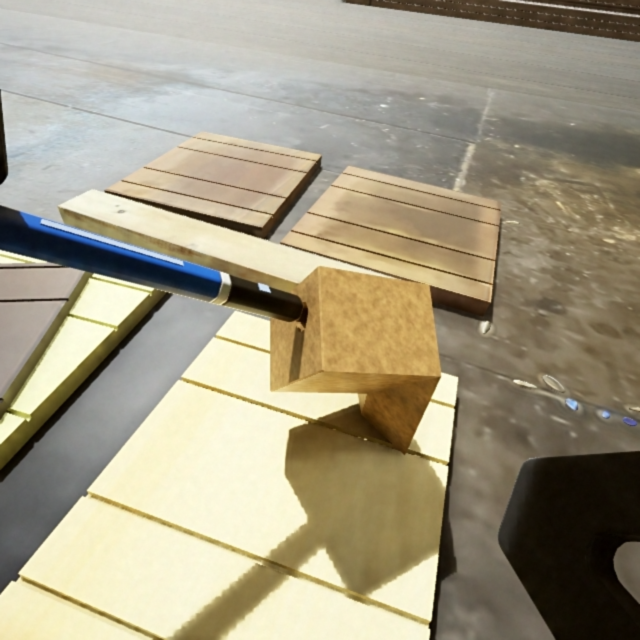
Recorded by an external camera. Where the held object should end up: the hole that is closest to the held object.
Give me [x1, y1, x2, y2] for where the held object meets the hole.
[180, 250, 340, 410]
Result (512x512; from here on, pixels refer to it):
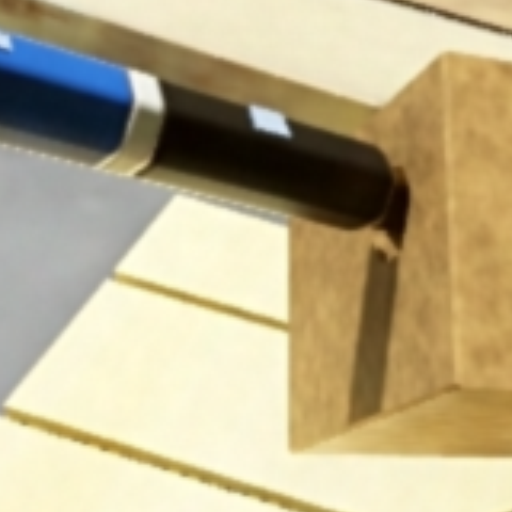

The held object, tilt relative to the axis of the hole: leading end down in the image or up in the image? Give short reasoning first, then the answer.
Leading end at [379, 192]
30 mm back along its center line: [55, 103]
If it were straight, that would be at [29, 152]
The difference has a component of 49.3 px up in the image
At about 12.99 px/mm, that's 49.3 / 12.99 = 3.8 mm
Its back end leans asin(3.8 / 30) = 7° that way, so its leading end points down in the image
Final answer: down

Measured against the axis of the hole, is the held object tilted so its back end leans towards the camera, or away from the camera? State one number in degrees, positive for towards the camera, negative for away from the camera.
+11

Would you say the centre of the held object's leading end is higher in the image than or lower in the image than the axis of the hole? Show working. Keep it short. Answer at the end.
Leading end at [379, 192], hole at [389, 214]
Gap along the axis ≈ 1.0 mm
Pushed straight in, it lands at [390, 194]
Its miss has a component of 19.8 px up in the image
Scale that way ≈ 11.19 px/mm
Offset = 19.8 / 11.19 = 1.8 mm
Final answer: higher

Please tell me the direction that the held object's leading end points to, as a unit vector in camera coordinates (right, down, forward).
[0.78, 0.21, 0.59]

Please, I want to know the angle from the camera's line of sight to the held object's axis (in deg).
57 deg

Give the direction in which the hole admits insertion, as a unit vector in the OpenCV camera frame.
[0.90, 0.10, 0.43]
